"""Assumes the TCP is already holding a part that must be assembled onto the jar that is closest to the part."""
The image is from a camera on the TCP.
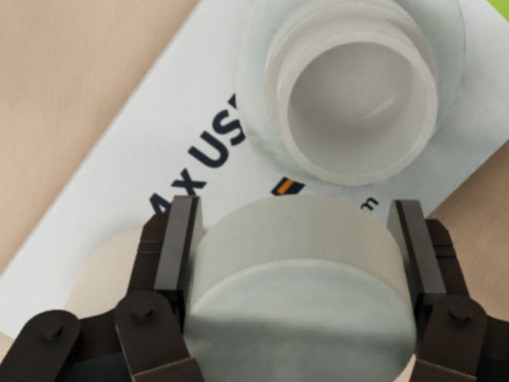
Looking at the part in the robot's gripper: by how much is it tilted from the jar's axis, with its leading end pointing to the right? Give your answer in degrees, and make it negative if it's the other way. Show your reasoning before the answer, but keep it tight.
Leading end at (297, 278)
20 mm back along its center line: (299, 338)
If it were straight, that would be at (299, 326)
The difference has a component of 1.9 px to the left
At about 4.34 px/mm, that's 1.9 / 4.34 = 0.4 mm
Its rear end leans asin(0.4 / 20) = 1° that way, so its leading end points to the right
Answer: +1

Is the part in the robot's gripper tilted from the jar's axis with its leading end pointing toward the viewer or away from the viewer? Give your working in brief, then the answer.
Leading end at (297, 278)
20 mm back along its center line: (299, 338)
If it were straight, that would be at (299, 326)
The difference has a component of 12.3 px away from the viewer
At about 3.46 px/mm, that's 12.3 / 3.46 = 3.6 mm
Its rear end leans asin(3.6 / 20) = 10° that way, so its leading end points toward the viewer
Answer: toward

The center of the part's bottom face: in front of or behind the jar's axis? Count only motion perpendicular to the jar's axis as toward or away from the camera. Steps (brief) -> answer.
Leading end at (297, 278), jar at (357, 112)
Gap along the axis ≈ 34.5 mm
Pushed straight on, it lands at (294, 214)
Its miss has a component of 90.8 px away from the viewer
Scale that way ≈ 3.22 px/mm
Offset = 90.8 / 3.22 = 28.2 mm
Answer: behind

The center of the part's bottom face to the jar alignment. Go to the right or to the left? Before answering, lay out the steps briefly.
Leading end at (297, 278), jar at (357, 112)
Gap along the axis ≈ 34.5 mm
Pushed straight on, it lands at (294, 214)
Its miss has a component of 75.6 px to the left
Scale that way ≈ 3.52 px/mm
Offset = 75.6 / 3.52 = 21.5 mm
Answer: right

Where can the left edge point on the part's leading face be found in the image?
(194, 290)

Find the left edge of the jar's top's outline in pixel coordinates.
(277, 125)

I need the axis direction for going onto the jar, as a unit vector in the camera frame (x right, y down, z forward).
[-0.02, -0.52, 0.85]

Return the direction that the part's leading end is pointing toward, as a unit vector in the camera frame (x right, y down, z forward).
[-0.02, -0.67, 0.74]

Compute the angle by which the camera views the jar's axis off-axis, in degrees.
21

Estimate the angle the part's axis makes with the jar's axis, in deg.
10
